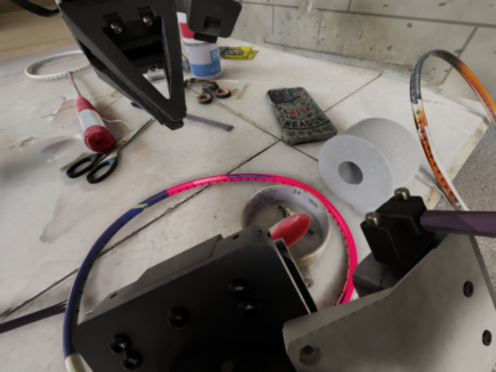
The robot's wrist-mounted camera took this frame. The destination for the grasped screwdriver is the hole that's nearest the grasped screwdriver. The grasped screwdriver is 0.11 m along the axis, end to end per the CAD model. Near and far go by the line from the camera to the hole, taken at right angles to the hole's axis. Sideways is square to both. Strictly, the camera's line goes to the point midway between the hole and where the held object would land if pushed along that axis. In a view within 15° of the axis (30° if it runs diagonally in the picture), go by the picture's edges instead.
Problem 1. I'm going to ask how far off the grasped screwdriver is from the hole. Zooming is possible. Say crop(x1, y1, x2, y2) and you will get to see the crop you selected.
crop(230, 120, 400, 290)
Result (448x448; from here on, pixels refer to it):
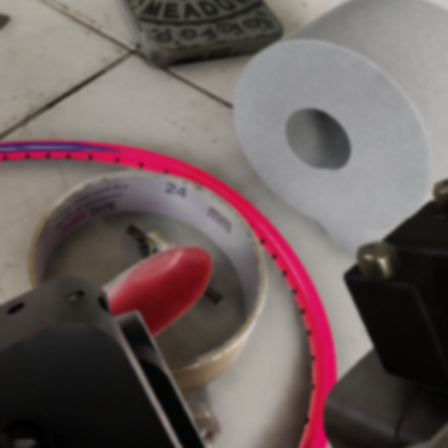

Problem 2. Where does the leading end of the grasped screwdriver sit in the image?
[206, 255]

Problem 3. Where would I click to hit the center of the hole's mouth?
[316, 140]

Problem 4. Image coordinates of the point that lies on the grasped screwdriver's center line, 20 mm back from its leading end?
[159, 289]

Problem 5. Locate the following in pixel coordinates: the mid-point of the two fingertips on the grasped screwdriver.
[50, 360]

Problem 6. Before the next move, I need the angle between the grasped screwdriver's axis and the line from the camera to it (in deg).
64

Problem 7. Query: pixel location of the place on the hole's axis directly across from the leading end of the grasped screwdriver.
[191, 230]

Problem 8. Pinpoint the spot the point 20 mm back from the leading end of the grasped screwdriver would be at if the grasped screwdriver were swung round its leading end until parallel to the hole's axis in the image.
[161, 290]

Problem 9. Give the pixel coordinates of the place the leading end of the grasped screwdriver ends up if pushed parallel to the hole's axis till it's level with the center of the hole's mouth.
[330, 162]
